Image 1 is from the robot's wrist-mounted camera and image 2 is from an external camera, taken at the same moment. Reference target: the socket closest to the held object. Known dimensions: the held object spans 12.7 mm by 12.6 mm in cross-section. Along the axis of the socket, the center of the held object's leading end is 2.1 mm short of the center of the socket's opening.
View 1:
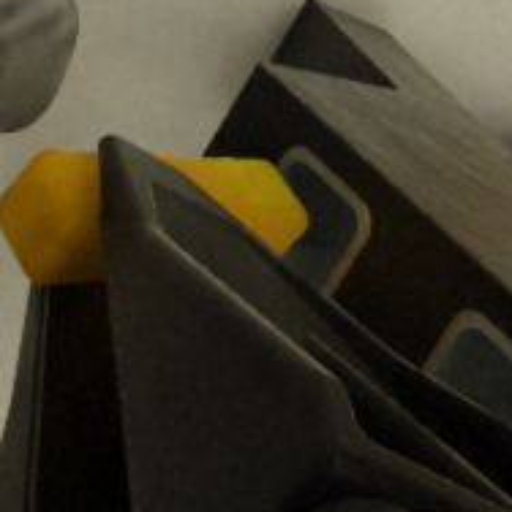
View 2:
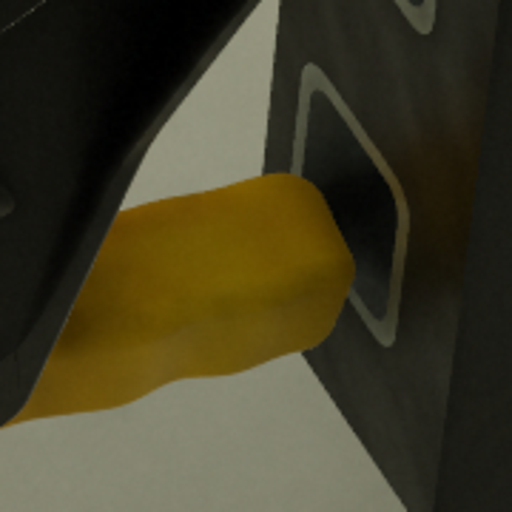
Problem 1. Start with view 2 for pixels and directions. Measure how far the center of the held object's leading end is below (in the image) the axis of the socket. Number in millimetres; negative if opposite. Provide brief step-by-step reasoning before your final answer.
Leading end at [327, 254], socket at [348, 204]
Gap along the axis ≈ 2.1 mm
Pushed straight in, it lands at [349, 247]
Its miss has a component of 42.0 px toward the bottom of the picture
Scale that way ≈ 12.26 px/mm
Offset = 42.0 / 12.26 = 3.4 mm
=> +3.4

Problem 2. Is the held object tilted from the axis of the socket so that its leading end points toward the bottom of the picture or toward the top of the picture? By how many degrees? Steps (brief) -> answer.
Leading end at [327, 254]
20 mm back along its center line: [108, 309]
If it were straight, that would be at [107, 324]
The difference has a component of 14.1 px toward the top of the picture
At about 12.41 px/mm, that's 14.1 / 12.41 = 1.1 mm
Its tail end leans asin(1.1 / 20) = 3° that way, so its leading end points toward the bottom of the picture
=> Down, 3 degrees

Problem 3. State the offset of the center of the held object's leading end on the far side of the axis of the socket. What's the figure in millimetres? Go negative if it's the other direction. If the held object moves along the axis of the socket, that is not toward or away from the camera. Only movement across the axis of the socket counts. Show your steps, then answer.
View 2: leading end at [327, 254], socket at [348, 204]
View 1: leading end at [274, 215], socket at [303, 228]
Let g be the gap along the axis, d the offset away from view 2's camera, and s the offset downward in view 2
s ≈ 3.4 mm
In view 2 it looks 2.9 mm out along the axis: 0.93 g + 0.37 d = 2.9
In view 1 it looks -1.6 mm across the axis (down is positive): -0.97 d + 0.24 s = -1.6
Solving: g = 2.1 mm, d = 2.5 mm
=> +2.5

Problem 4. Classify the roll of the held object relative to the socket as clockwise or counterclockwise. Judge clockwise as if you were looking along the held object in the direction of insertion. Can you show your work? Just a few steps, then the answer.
Across its leading end, its midline runs from [301, 204] to [353, 306]
Matched to the socket, that would run from [298, 212] to [356, 298]
So it's rolled about 11° clockwise
=> Clockwise

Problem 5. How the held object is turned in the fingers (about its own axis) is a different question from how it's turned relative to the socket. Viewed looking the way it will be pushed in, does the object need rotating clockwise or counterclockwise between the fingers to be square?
counterclockwise

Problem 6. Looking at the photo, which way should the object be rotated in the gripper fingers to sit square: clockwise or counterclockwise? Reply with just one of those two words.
counterclockwise

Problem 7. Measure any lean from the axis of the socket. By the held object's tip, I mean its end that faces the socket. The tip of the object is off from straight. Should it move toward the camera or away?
toward

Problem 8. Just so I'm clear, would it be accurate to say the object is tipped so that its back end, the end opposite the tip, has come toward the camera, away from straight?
Yes
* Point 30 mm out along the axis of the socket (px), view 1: [171, 221]
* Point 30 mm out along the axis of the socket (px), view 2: [15, 308]
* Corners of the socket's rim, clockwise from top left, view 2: [312, 74], [400, 200], [384, 333], [298, 207]
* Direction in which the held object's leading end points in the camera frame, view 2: [0.89, -0.21, 0.41]
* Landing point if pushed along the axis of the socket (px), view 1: [282, 216]
